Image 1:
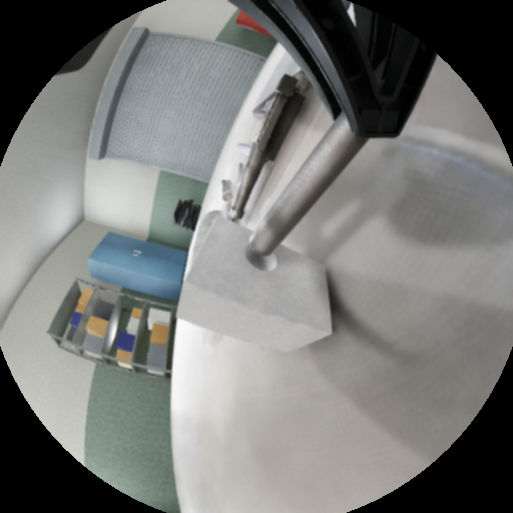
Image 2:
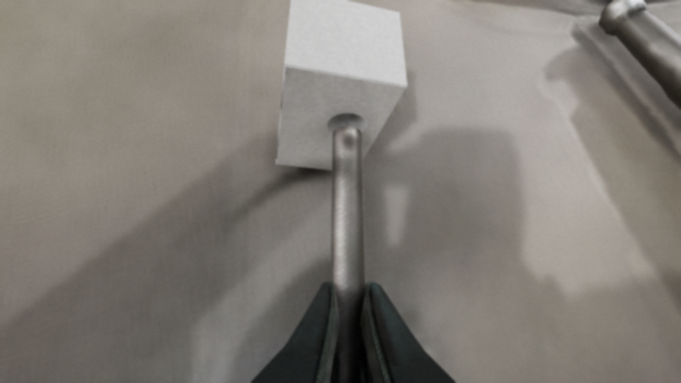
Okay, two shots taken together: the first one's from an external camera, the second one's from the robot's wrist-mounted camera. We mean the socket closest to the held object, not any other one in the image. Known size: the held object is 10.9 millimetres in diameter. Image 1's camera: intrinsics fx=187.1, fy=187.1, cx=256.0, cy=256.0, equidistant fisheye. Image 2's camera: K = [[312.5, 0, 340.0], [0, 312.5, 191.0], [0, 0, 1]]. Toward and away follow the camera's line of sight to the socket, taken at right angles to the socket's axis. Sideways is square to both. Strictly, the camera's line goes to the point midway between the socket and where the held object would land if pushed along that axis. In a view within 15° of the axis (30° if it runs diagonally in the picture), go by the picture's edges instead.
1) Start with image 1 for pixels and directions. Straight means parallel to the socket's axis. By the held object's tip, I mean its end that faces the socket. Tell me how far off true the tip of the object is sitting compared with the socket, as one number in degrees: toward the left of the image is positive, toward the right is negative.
2°
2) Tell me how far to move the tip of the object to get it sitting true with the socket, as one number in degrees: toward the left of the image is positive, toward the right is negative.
-2°
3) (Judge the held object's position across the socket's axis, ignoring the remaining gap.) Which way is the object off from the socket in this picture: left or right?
left
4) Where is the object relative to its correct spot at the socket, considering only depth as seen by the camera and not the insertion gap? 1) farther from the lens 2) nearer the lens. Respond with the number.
2
